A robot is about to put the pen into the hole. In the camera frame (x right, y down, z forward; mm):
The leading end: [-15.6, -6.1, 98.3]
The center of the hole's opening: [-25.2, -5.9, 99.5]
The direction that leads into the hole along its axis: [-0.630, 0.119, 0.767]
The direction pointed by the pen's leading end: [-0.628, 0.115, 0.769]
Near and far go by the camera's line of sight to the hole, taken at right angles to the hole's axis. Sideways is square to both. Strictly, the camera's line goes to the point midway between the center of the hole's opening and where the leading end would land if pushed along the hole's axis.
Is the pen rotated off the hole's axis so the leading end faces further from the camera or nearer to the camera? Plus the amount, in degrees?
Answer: 0°
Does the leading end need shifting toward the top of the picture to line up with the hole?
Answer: Yes
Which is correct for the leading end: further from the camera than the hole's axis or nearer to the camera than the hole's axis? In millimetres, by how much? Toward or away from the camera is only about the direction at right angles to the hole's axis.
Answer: 6.0 mm further
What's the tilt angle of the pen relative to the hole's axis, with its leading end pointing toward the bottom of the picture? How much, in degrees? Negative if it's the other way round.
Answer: 0
